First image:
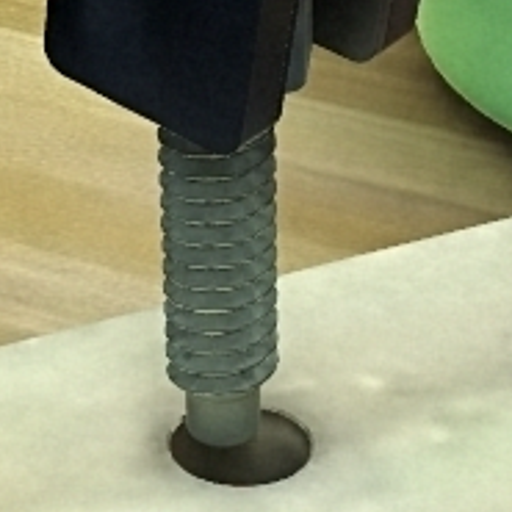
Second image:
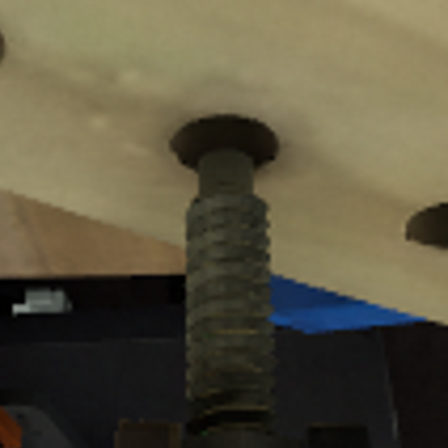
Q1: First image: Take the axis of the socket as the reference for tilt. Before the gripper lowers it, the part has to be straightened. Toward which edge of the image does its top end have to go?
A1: Right

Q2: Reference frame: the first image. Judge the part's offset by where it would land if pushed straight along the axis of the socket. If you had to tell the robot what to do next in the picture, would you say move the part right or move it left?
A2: I'd say move it right.

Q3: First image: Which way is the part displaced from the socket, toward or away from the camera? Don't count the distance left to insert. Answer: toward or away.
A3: away
